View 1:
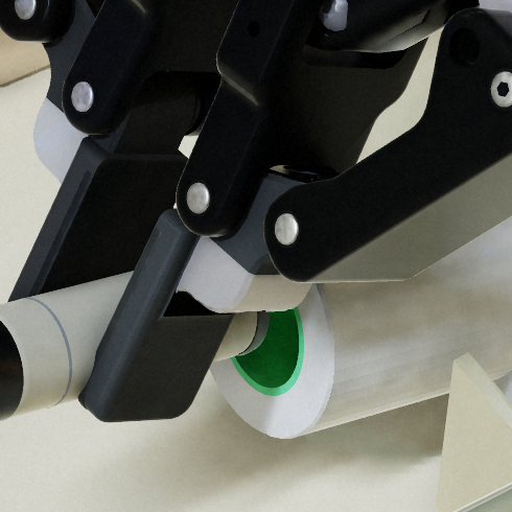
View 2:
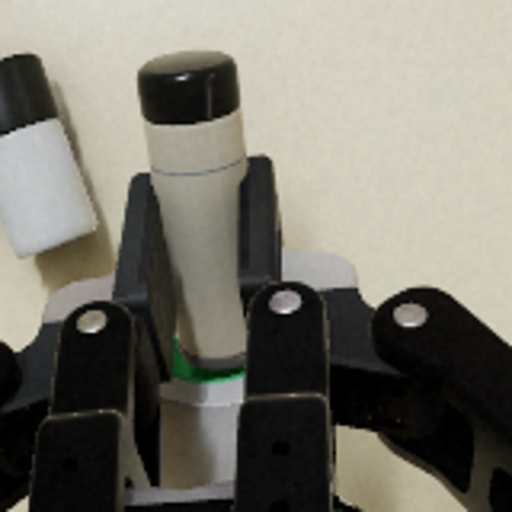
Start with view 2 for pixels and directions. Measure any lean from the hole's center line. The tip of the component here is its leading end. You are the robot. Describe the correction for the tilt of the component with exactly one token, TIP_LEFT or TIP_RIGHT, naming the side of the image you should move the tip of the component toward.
TIP_LEFT
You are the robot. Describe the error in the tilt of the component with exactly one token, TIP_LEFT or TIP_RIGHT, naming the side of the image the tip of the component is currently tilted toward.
TIP_RIGHT
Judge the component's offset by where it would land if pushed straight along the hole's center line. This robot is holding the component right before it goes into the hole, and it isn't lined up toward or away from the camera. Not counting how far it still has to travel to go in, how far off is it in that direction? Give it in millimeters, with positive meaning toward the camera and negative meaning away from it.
+5 mm
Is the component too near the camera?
Yes
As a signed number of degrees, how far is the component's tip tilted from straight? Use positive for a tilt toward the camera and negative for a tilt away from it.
-2°
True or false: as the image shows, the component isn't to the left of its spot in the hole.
True
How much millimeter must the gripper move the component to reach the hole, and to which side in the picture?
2 mm to the left
